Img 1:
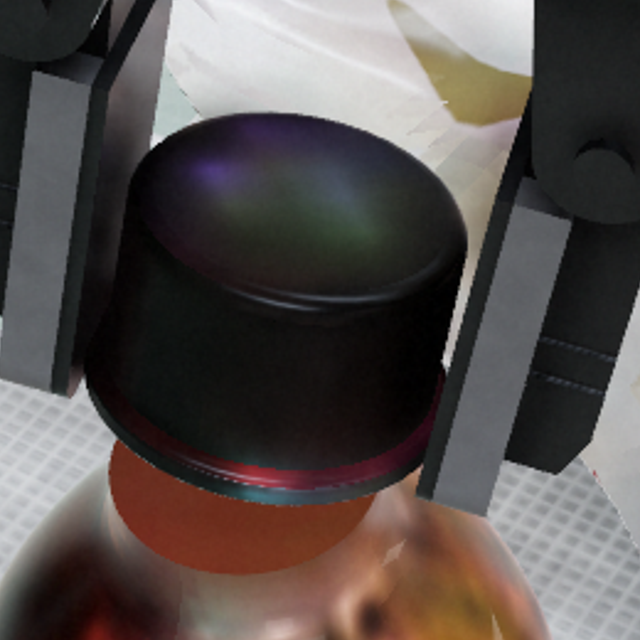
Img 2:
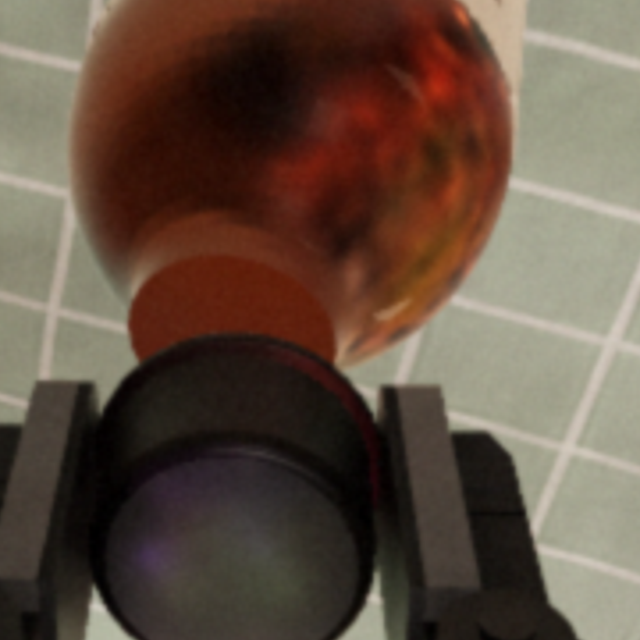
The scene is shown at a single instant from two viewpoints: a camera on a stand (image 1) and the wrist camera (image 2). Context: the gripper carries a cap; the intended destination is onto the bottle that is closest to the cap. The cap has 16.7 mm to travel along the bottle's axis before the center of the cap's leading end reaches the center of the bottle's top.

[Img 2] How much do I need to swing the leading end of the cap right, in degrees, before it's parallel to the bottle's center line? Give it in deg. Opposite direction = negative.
5
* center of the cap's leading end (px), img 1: [266, 386]
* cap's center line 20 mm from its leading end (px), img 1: [300, 210]
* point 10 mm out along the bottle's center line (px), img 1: [239, 398]
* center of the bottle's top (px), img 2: [231, 340]
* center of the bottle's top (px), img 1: [245, 466]
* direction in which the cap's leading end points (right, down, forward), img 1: [-0.17, 0.81, 0.57]
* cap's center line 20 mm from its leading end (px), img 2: [230, 560]

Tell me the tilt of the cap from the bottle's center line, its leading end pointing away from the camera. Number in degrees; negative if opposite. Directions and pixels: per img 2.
14
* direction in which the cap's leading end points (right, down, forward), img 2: [0.08, -0.37, 0.93]
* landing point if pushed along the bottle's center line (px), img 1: [274, 501]
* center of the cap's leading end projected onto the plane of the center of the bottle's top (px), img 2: [261, 365]

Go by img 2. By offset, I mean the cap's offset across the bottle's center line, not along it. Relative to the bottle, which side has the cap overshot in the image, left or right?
Right
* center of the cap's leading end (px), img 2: [237, 459]
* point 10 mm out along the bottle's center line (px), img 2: [215, 394]

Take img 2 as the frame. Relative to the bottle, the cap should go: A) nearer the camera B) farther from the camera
A

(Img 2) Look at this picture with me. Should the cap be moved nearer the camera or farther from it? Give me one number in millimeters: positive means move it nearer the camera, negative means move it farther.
+3 mm
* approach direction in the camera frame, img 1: [0.02, 0.70, 0.72]

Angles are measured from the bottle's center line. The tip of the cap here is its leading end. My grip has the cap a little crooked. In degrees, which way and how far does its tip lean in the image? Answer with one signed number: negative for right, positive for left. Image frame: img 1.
12°

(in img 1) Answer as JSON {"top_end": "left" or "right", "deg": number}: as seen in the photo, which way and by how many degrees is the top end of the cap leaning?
{"top_end": "right", "deg": 12}

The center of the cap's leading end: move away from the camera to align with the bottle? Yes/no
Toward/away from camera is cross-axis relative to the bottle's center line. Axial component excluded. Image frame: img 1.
yes
